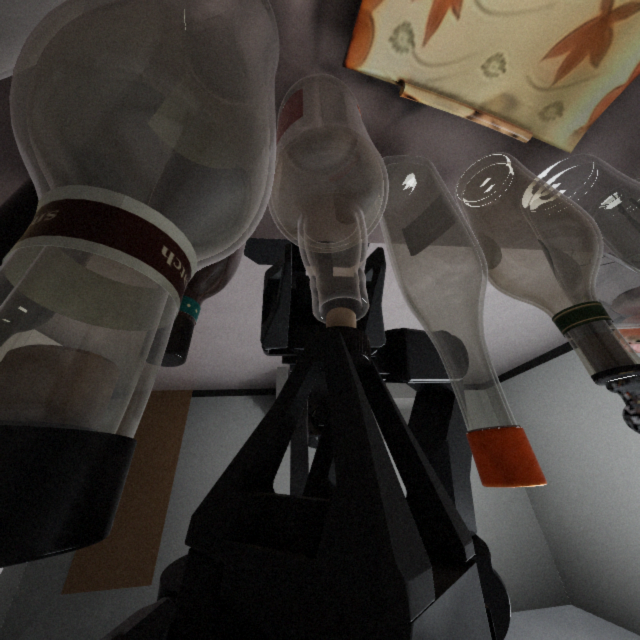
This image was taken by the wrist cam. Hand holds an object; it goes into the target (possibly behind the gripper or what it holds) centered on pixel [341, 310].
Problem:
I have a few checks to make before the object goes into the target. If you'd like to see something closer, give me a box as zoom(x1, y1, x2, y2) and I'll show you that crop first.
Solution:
zoom(310, 260, 410, 360)
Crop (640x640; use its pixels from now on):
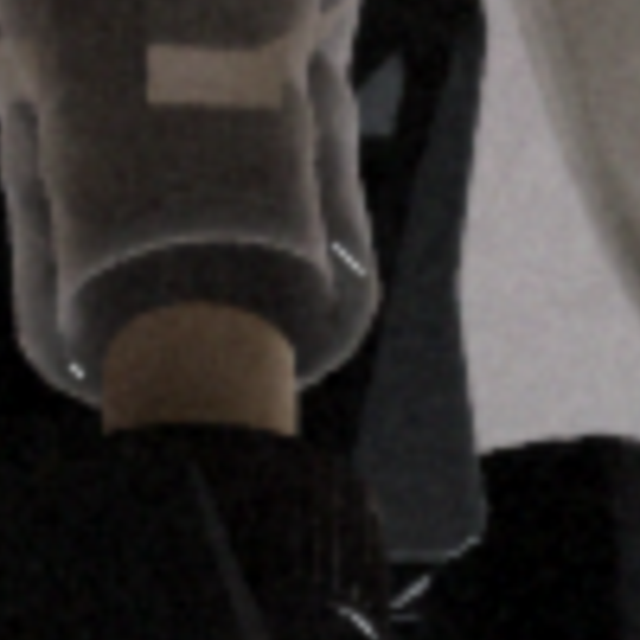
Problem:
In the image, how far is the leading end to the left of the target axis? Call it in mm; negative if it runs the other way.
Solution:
0
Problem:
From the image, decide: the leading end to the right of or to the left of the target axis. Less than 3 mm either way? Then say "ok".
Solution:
ok
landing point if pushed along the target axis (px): (196, 324)
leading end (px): (199, 353)
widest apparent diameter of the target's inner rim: 279 px
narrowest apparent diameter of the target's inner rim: 153 px
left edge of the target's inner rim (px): (60, 341)
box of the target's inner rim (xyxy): [59, 241, 337, 397]
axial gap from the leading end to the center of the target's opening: 3 mm
